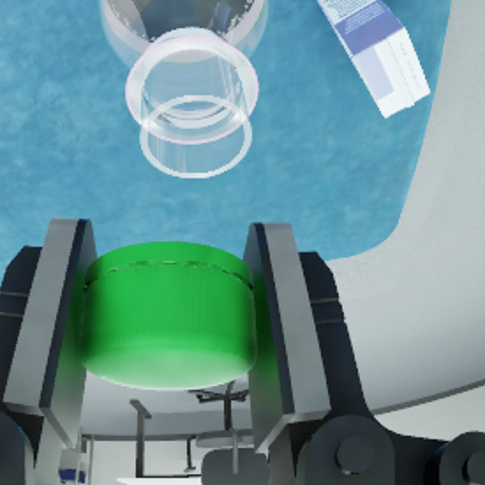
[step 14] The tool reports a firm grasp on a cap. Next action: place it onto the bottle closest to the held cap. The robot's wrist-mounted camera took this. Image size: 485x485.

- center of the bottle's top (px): (196, 140)
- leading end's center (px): (168, 284)
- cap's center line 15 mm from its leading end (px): (167, 361)
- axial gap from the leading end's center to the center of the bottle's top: 32.2 mm
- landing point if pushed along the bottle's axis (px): (167, 160)

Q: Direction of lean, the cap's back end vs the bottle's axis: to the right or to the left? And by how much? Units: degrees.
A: left, 1 deg

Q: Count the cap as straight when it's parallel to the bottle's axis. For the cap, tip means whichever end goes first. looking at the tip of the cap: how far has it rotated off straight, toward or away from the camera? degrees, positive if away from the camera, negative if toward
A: -3°

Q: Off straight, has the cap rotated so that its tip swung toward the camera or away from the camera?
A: Toward the camera

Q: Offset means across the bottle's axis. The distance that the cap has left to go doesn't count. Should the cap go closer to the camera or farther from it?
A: Closer

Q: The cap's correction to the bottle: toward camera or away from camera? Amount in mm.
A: Toward camera, 6.0 mm.
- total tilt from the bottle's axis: 3 deg
